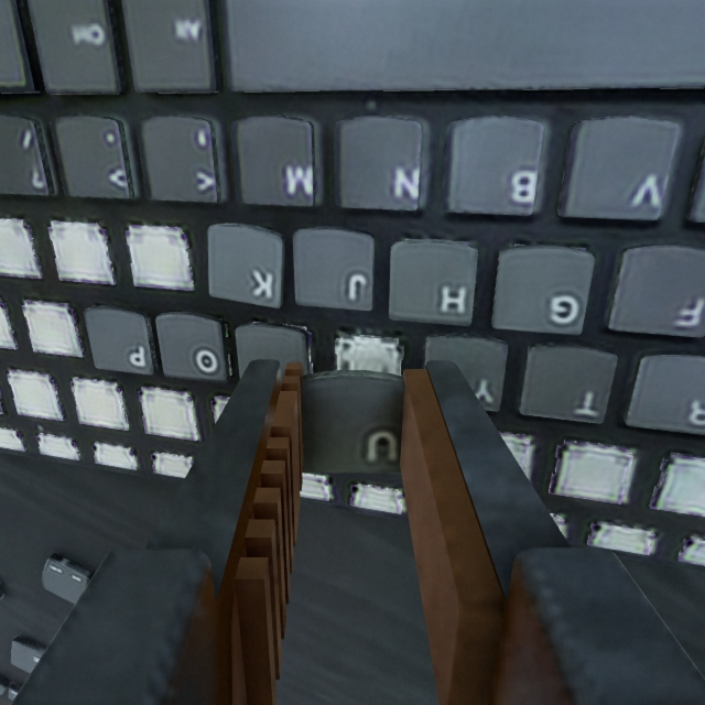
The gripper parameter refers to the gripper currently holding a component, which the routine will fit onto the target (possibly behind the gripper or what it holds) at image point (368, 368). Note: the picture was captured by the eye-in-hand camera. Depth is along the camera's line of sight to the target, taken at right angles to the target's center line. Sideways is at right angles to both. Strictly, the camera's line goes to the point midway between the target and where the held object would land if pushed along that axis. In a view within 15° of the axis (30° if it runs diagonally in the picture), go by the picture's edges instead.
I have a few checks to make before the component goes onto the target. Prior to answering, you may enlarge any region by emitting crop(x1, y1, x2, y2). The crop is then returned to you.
crop(260, 220, 590, 550)
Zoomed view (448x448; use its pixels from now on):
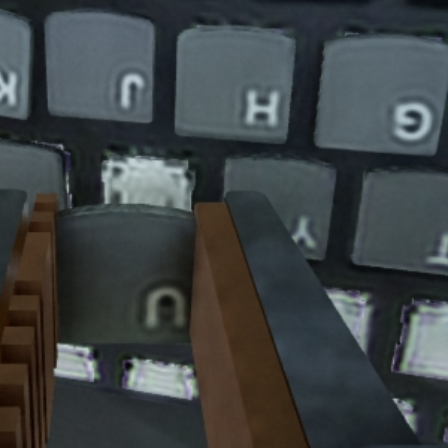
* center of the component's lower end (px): (125, 271)
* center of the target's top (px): (147, 201)
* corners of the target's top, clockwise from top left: (101, 155), (195, 164), (191, 246), (102, 236)
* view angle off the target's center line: 28.0 degrees
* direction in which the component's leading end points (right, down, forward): [-0.02, -0.41, 0.91]
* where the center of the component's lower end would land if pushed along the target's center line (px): (180, 153)
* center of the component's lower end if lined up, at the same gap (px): (81, 329)

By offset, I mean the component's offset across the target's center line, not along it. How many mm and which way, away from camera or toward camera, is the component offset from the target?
9.3 mm toward the camera.

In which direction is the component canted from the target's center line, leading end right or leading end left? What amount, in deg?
13.9 degrees left

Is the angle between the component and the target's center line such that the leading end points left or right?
left
